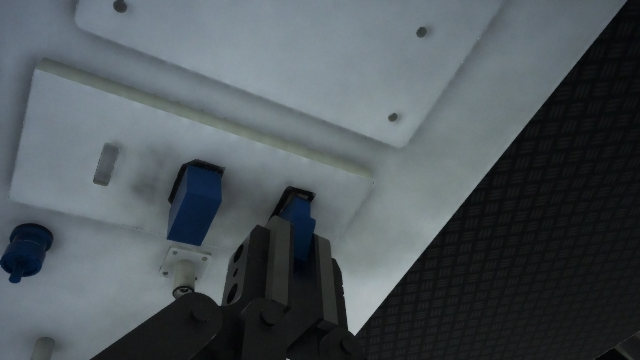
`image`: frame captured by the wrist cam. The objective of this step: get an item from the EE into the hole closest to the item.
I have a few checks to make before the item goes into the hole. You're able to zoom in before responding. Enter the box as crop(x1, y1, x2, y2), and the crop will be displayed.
crop(240, 160, 340, 260)
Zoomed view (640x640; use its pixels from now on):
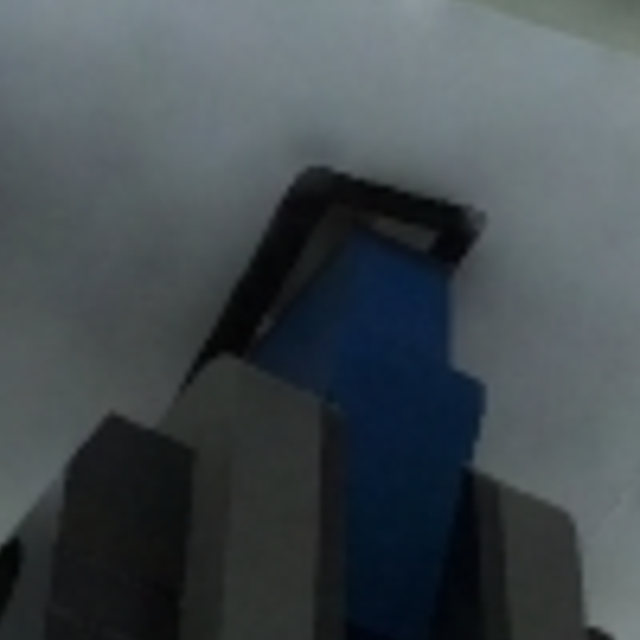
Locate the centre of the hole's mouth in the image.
[317, 339]
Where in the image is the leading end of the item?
[322, 341]
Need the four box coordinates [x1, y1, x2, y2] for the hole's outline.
[192, 200, 445, 468]
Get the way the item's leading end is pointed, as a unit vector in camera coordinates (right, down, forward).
[-0.02, -0.62, 0.78]
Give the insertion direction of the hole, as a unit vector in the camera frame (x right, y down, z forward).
[-0.19, -0.59, 0.78]
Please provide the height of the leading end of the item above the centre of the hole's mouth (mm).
2 mm
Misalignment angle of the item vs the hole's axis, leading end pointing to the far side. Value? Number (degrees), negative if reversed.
0
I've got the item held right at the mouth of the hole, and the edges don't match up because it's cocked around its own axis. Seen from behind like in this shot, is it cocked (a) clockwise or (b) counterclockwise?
a
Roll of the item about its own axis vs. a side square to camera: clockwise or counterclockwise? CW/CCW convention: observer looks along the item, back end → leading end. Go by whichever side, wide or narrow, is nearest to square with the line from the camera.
Clockwise
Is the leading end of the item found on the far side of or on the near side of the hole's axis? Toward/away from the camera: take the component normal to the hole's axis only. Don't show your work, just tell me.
Near side
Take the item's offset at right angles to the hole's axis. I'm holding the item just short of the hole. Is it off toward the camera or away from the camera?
It's off toward the camera.
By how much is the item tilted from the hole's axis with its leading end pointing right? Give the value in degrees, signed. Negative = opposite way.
10
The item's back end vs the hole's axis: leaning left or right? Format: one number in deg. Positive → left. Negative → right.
10
